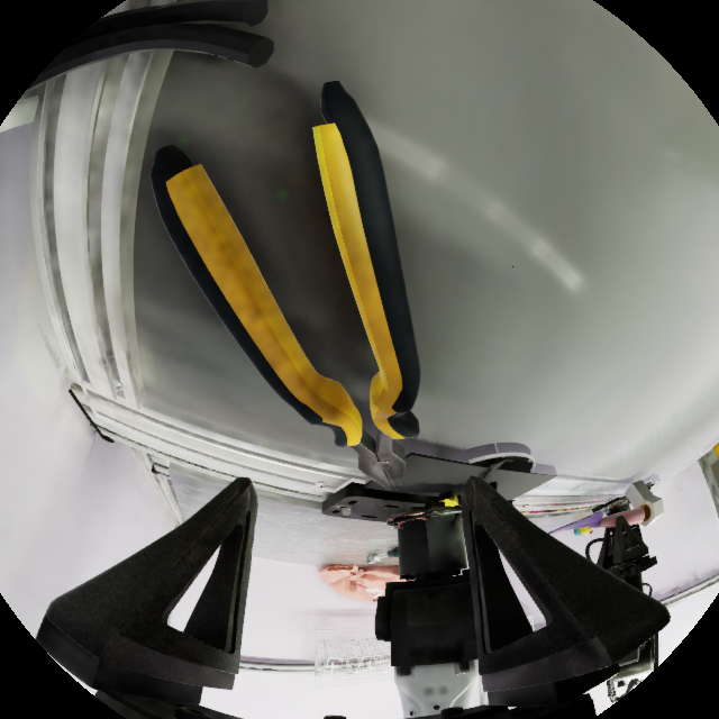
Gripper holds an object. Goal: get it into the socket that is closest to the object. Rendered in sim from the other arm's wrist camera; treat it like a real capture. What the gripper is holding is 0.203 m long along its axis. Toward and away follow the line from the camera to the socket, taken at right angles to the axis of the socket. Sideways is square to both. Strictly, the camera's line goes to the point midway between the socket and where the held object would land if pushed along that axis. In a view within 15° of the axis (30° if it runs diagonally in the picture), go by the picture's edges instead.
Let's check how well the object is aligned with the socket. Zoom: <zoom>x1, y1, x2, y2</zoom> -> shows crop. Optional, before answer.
<zoom>560, 450, 680, 570</zoom>
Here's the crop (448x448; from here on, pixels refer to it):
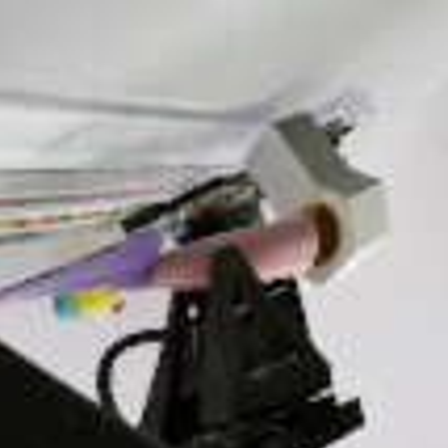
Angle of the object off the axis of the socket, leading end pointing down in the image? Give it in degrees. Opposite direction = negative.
7
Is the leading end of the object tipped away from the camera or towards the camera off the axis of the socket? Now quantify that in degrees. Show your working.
If it were straight, the object would be seen about 35° from end-on
It's seen about 44° from end-on
Its tail end leans 44 - 35 = 9° away from the camera, so its leading end points towards the camera
So: towards, 9°
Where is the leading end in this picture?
[300, 243]
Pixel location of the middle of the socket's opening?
[316, 234]
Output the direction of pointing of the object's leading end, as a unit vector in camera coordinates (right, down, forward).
[0.99, 0.04, -0.13]
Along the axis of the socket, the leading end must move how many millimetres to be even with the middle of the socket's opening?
Hard to tell from this far: roughly 0 to 30 mm. A closer look would help.
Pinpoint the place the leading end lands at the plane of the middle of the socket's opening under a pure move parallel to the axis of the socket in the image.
[316, 234]
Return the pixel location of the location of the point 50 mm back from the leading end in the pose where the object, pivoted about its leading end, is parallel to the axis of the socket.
[244, 270]
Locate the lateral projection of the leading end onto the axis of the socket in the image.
[300, 243]
